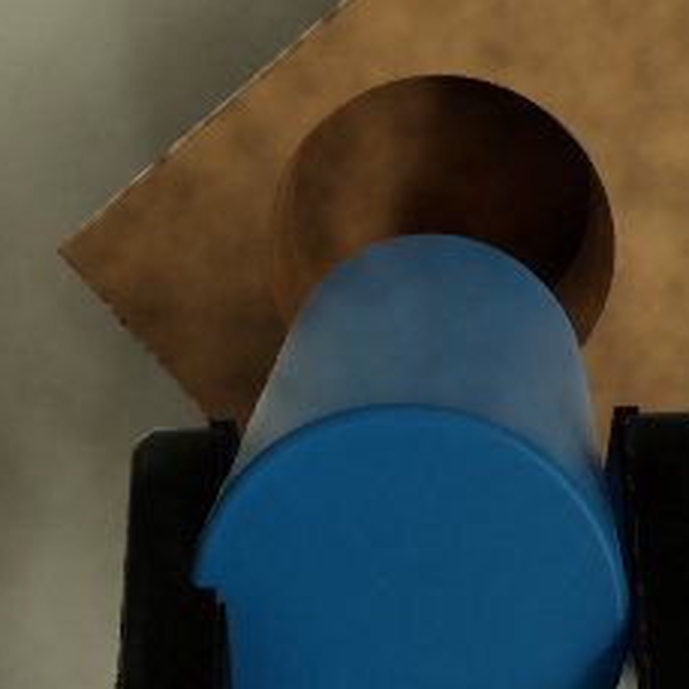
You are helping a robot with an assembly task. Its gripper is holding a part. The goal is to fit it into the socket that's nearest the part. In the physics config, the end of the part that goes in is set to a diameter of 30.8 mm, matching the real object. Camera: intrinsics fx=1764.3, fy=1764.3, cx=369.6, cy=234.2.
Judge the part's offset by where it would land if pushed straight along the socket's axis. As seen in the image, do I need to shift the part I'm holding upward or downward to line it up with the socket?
upward
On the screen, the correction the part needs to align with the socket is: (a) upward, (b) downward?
(a) upward
